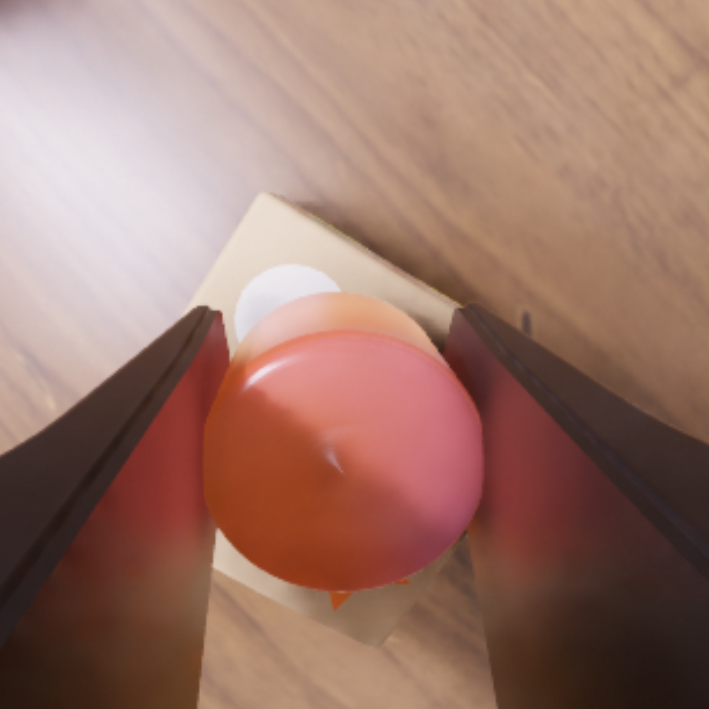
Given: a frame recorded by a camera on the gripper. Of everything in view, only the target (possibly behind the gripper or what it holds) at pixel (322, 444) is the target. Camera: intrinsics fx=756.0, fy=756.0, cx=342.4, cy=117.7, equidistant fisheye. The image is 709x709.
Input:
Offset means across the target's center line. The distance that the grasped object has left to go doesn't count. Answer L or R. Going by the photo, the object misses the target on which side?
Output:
R

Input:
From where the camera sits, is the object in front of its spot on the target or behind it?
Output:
in front

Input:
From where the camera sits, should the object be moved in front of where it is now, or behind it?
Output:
behind
